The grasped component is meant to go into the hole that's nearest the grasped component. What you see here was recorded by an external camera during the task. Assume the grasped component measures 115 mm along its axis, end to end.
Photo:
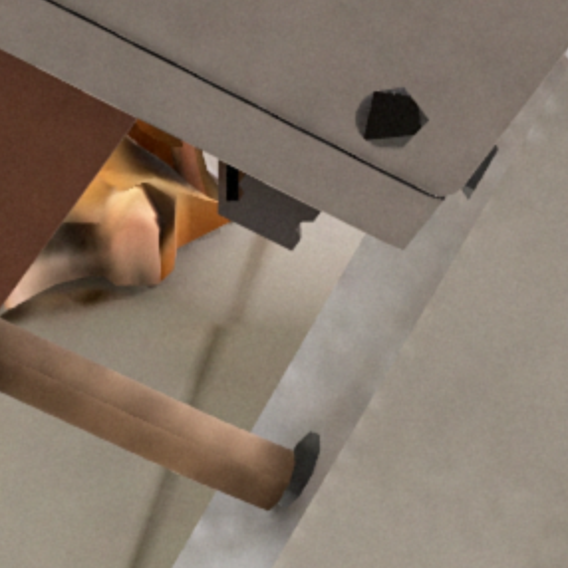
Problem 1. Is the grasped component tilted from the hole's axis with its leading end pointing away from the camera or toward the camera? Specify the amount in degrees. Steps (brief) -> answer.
Leading end at (279, 480)
30 mm back along its center line: (36, 374)
If it were straight, that would be at (39, 372)
The difference has a component of 1.9 px away from the camera
At about 2.47 px/mm, that's 1.9 / 2.47 = 0.8 mm
Its rear end leans asin(0.8 / 30) = 2° that way, so its leading end points toward the camera
So: 2° toward
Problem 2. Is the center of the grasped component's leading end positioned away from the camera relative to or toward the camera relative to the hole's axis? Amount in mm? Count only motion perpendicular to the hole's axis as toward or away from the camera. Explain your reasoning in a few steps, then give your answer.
Leading end at (279, 480), hole at (298, 468)
Gap along the axis ≈ 1.0 mm
Pushed straight in, it lands at (286, 484)
Its miss has a component of 4.7 px away from the camera
Scale that way ≈ 3.09 px/mm
Offset = 4.7 / 3.09 = 1.5 mm
So: 1.5 mm away
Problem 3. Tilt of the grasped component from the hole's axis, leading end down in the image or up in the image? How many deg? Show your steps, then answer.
Leading end at (279, 480)
30 mm back along its center line: (36, 374)
If it were straight, that would be at (39, 372)
The difference has a component of 2.7 px down in the image
At about 9.31 px/mm, that's 2.7 / 9.31 = 0.3 mm
Its rear end leans asin(0.3 / 30) = 1° that way, so its leading end points up in the image
So: 1° up
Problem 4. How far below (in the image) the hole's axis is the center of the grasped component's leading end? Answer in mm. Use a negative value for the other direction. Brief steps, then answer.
Leading end at (279, 480), hole at (298, 468)
Gap along the axis ≈ 1.0 mm
Pushed straight in, it lands at (286, 484)
Its miss has a component of 18.8 px down in the image
Scale that way ≈ 9.11 px/mm
Offset = 18.8 / 9.11 = 2.1 mm
So: 2.1
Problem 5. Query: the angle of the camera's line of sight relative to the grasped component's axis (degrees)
72
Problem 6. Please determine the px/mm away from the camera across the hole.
3.1
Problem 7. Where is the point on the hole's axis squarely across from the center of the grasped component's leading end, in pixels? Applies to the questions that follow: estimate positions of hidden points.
(291, 465)
